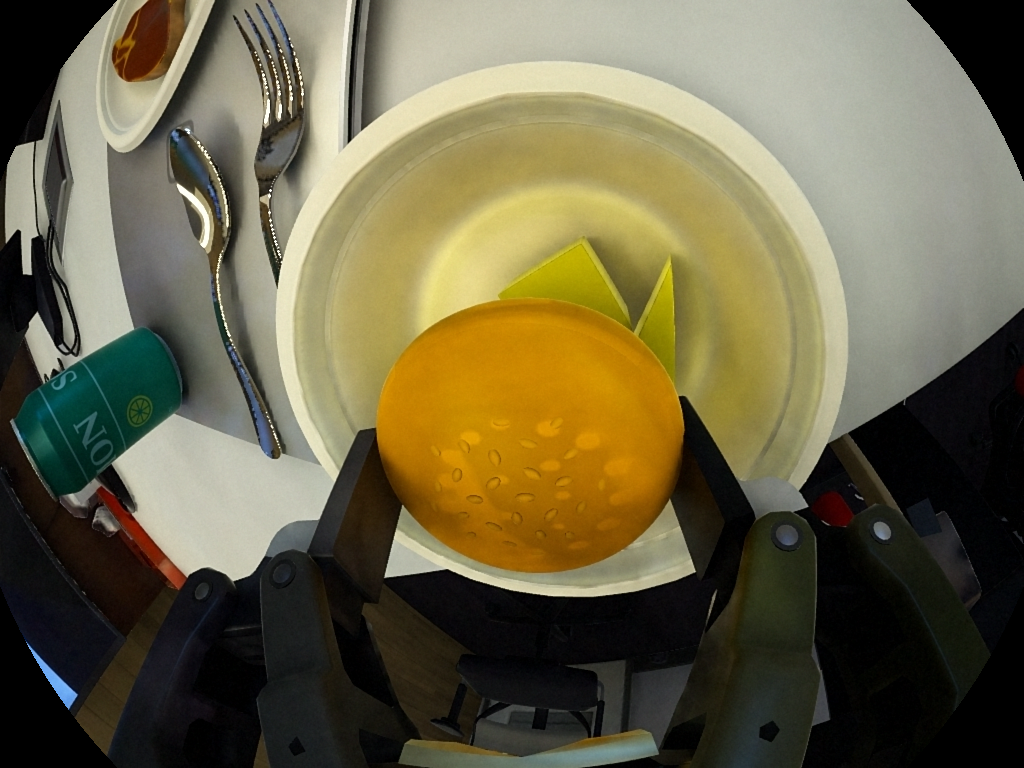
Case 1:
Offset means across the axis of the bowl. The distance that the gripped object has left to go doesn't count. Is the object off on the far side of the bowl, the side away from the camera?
Yes
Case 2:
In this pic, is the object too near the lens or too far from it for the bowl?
Too far
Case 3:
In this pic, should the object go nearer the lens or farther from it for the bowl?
Nearer
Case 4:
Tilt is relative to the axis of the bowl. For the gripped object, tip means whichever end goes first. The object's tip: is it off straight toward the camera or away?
Away, by 6°.
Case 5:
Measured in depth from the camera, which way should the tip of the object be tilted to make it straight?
Toward the camera
